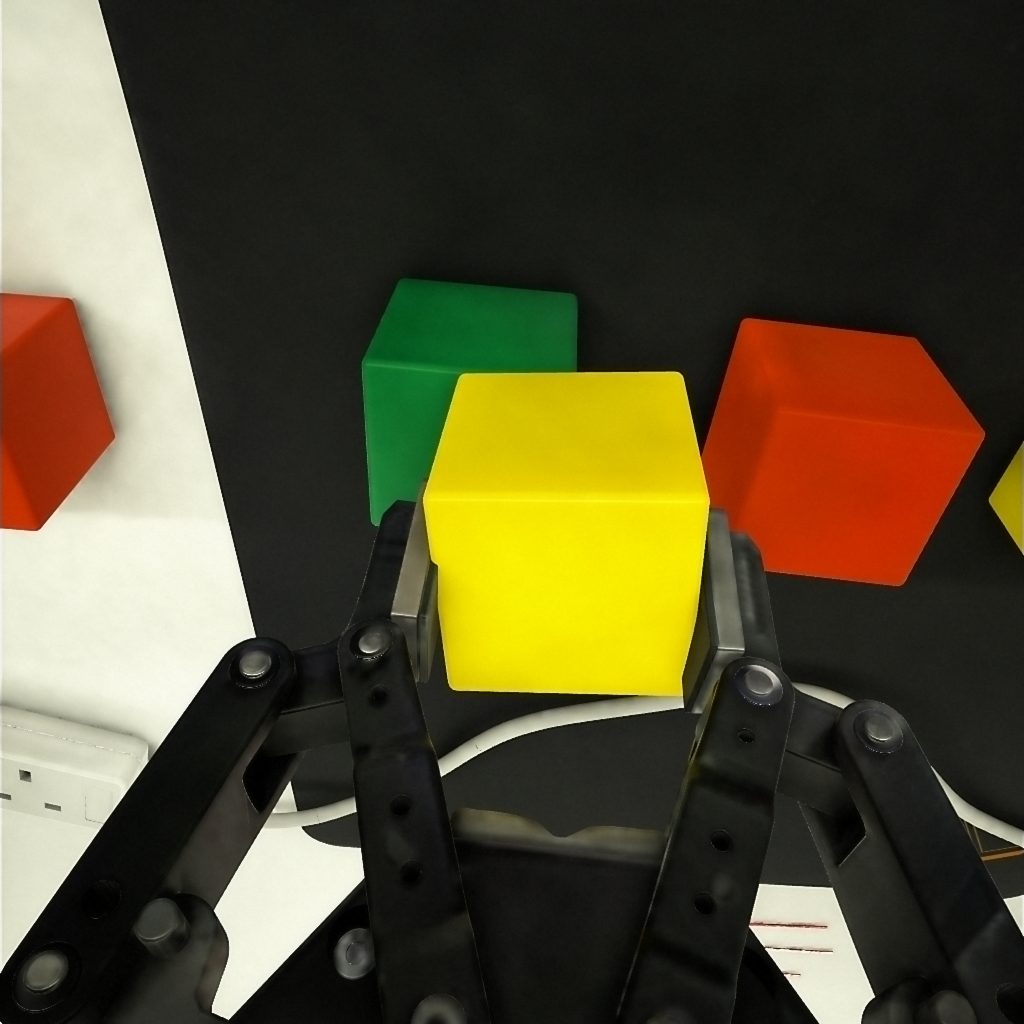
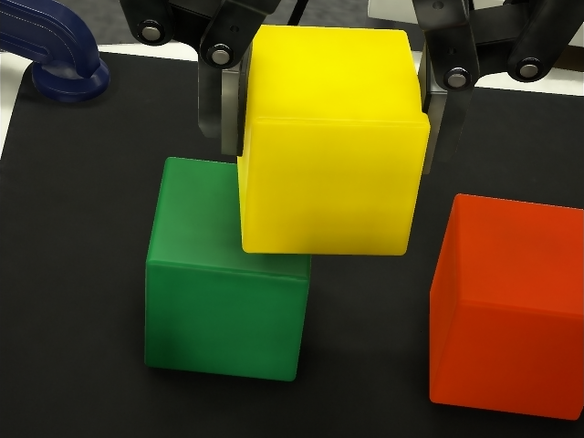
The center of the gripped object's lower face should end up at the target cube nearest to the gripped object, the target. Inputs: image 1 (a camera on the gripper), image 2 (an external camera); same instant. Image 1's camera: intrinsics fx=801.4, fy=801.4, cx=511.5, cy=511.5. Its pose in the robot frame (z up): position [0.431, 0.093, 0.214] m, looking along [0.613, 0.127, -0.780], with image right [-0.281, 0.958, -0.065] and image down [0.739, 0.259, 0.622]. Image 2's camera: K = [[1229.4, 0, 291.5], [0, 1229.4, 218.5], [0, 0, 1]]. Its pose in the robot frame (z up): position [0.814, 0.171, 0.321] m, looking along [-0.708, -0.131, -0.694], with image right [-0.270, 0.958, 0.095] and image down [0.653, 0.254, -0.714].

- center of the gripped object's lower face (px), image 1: [570, 465]
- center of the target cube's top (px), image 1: [465, 460]
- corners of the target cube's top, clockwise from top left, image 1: [359, 361], [577, 380], [555, 545], [369, 528]
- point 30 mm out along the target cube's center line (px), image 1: [449, 539]
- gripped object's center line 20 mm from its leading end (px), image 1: [568, 514]
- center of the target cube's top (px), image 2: [234, 214]
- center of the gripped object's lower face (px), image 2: [317, 202]
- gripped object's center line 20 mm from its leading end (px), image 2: [324, 152]
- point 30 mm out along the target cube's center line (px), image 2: [241, 141]
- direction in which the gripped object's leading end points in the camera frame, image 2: [-0.08, 0.75, 0.66]
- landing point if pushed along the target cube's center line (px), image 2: [316, 213]
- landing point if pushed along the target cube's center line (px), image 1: [570, 454]
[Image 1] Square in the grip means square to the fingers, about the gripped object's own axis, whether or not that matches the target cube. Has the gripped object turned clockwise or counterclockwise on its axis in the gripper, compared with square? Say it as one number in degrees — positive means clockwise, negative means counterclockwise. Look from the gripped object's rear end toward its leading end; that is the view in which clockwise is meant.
-7
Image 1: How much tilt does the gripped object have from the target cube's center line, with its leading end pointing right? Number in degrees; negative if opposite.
+1
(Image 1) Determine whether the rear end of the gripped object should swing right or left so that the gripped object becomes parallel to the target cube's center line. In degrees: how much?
1 degree right
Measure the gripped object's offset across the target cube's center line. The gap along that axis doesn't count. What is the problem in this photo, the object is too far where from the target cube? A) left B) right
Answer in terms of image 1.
B
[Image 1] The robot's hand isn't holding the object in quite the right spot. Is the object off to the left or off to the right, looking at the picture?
It's off to the right.
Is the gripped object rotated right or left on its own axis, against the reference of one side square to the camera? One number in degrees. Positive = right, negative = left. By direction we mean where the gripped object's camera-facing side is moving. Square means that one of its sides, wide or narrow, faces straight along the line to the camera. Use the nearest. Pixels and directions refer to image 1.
-2
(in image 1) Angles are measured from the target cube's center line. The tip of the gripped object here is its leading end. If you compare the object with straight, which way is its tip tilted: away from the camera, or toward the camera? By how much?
Away from the camera, 3 degrees
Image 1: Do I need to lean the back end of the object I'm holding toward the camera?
No.
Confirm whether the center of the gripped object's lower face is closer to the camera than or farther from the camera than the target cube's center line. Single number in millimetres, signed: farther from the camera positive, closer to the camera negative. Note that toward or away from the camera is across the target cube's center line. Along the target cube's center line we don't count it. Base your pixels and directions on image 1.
-5
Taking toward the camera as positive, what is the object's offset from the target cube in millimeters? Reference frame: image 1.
5 mm
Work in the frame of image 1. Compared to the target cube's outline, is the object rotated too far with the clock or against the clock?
against
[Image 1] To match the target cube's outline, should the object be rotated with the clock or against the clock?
with
